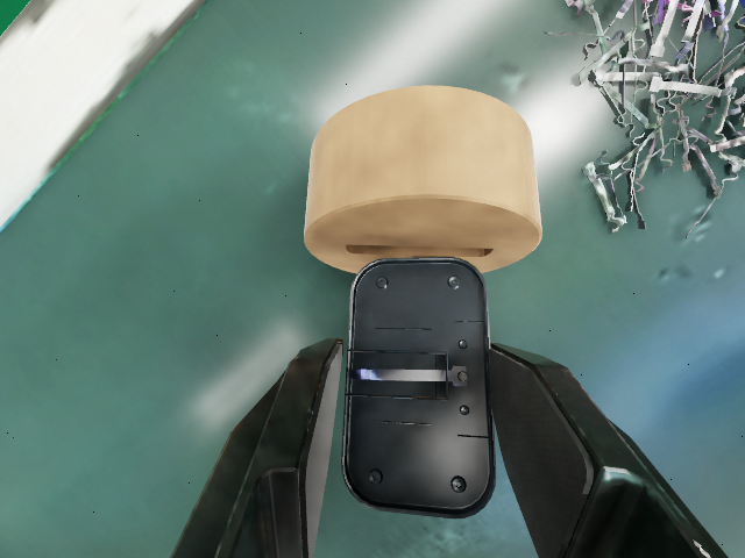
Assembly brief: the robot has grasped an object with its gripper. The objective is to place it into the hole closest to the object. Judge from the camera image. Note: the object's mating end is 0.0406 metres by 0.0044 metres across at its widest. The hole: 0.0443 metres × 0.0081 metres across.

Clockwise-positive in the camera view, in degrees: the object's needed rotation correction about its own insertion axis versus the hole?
10.3°
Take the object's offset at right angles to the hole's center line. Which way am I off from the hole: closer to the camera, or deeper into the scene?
Deeper into the scene.
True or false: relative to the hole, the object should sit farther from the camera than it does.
False
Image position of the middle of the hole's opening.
(418, 251)
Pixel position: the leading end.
(417, 259)
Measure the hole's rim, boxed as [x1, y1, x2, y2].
[345, 244, 494, 256]
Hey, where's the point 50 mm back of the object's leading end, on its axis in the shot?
(416, 432)
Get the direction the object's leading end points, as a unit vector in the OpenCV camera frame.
[0.04, -0.96, 0.26]
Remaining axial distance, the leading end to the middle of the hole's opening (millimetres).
2 mm
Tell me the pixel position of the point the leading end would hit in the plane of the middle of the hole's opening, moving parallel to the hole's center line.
(417, 252)
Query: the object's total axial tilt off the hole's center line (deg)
0.5°
